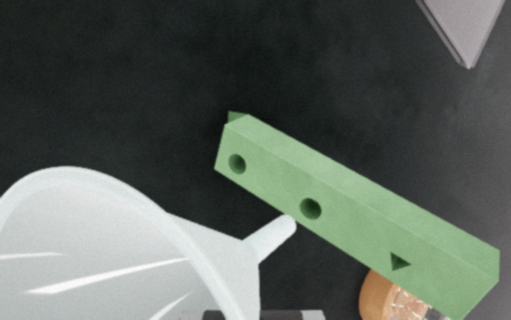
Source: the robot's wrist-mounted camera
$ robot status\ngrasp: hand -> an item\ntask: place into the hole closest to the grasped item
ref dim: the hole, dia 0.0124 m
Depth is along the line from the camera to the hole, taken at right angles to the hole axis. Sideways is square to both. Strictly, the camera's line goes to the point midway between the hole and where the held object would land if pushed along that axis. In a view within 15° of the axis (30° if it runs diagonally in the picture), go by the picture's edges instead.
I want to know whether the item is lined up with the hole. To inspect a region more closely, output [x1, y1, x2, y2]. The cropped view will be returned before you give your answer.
[220, 160, 350, 290]
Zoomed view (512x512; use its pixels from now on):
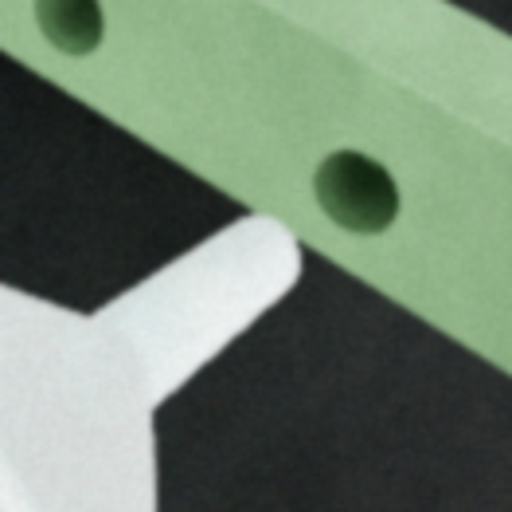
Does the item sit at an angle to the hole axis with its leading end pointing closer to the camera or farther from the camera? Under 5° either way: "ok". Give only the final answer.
farther
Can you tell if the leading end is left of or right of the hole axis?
left
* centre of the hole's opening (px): (355, 192)
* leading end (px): (261, 255)
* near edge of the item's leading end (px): (287, 229)
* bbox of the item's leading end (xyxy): [223, 215, 300, 296]
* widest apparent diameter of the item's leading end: 85 px
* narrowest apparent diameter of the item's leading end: 72 px
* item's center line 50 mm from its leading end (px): (46, 418)
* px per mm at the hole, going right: 7.6
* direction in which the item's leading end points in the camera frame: [0.47, -0.14, 0.87]
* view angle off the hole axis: 37°
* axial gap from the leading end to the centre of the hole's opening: 22.2 mm
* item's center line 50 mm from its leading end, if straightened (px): (14, 506)
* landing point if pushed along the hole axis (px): (338, 177)
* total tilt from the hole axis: 13°
